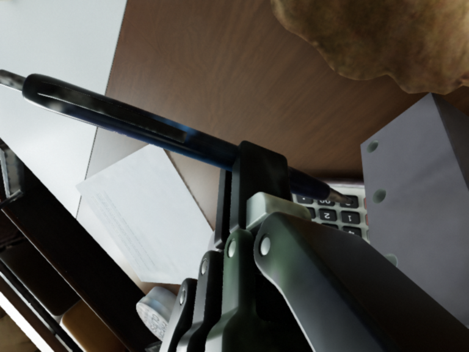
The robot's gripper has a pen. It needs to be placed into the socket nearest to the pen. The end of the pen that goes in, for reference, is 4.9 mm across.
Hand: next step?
Tilt the pen's tail end 6° toward the top of the picture and 9° further from the camera, pivoting on its leading end. Shift the pen 9 mm toward the top of the picture. Then push it straight in.
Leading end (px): (353, 202)
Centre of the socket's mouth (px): (379, 196)
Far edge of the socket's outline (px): (374, 193)
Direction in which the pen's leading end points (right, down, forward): [0.88, 0.30, 0.36]
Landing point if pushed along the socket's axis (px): (368, 211)
